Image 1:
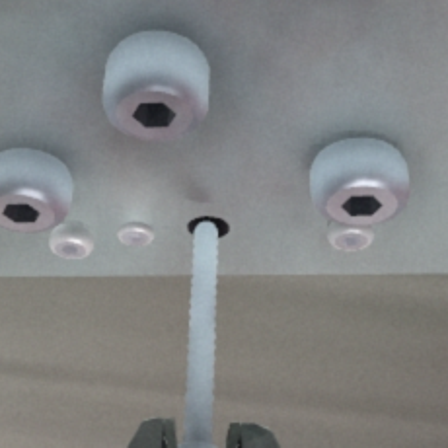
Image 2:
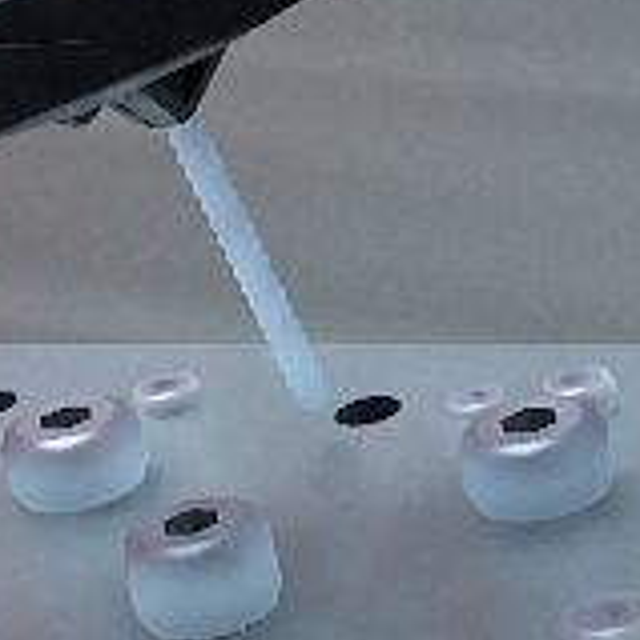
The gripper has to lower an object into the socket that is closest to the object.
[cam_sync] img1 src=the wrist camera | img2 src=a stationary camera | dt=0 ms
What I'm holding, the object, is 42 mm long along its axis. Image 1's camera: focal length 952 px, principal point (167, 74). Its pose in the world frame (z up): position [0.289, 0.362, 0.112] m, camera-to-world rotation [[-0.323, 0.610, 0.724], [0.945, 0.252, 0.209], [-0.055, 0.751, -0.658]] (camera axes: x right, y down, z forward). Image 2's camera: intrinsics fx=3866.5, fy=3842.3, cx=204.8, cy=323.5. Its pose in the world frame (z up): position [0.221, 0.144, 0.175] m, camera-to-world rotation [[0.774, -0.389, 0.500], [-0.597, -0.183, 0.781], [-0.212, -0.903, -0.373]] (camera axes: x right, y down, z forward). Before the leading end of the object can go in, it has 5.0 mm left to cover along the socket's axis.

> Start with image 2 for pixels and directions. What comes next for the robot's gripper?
Swing the object's rear end 10° right and 15° away from the camera, pivoting on its leading end. Shift the object 4.2 mm right and 6.4 mm away from the camera. Then push it straight in.
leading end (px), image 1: (206, 229)
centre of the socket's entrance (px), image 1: (208, 227)
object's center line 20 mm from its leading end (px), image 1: (201, 338)
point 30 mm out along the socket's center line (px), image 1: (201, 433)
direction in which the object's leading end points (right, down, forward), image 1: [0.06, -0.51, 0.86]
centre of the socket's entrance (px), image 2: (367, 411)
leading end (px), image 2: (315, 398)
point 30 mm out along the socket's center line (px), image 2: (299, 100)
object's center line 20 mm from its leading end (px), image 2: (233, 229)
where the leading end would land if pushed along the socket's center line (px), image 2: (327, 449)
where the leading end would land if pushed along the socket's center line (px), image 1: (207, 198)
